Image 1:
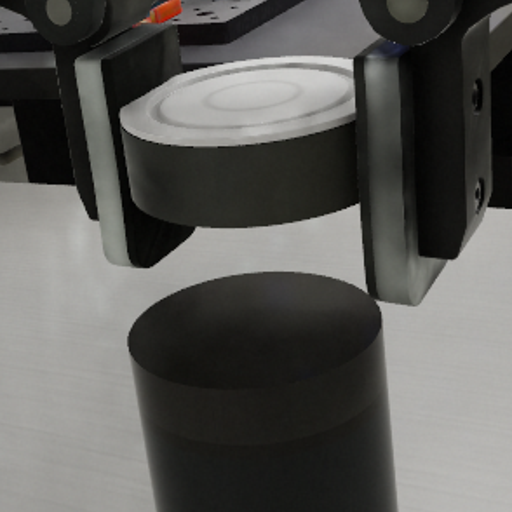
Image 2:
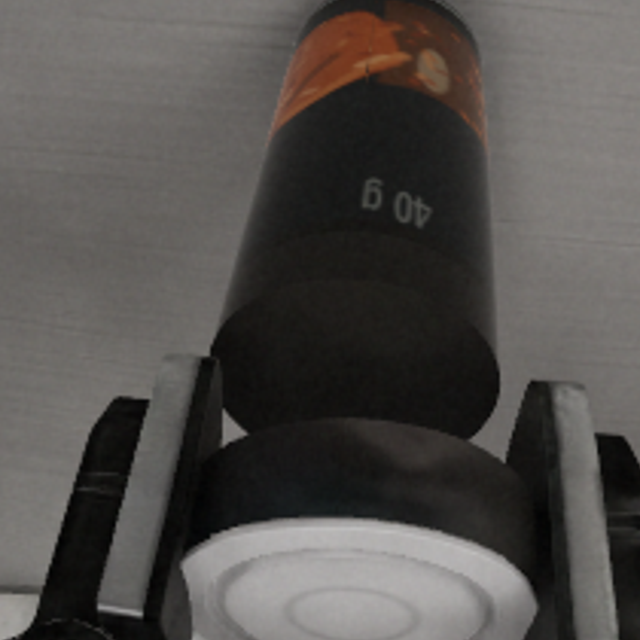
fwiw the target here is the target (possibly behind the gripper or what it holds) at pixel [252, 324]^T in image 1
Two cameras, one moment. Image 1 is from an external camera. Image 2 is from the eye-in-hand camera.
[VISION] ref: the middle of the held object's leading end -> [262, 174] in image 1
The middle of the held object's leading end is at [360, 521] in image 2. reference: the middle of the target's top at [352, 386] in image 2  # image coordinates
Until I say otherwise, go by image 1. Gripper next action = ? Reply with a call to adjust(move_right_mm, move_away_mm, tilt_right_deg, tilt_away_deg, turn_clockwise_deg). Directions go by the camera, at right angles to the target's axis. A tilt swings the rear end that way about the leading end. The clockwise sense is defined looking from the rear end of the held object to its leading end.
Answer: adjust(-4.4, -2.0, 0, 1, 0)
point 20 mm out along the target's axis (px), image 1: [237, 207]
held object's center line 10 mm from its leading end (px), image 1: [255, 112]
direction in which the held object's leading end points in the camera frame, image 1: [0.15, 0.92, 0.35]
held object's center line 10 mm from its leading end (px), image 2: [354, 596]
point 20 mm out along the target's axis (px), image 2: [338, 507]
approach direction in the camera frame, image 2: [0.14, -0.59, 0.80]
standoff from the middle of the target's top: 24 mm
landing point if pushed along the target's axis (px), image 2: [376, 370]
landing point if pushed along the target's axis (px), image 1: [279, 315]
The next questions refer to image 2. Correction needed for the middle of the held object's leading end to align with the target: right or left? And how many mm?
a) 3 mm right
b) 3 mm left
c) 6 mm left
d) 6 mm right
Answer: b
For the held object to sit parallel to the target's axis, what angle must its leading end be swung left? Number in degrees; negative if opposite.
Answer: -1
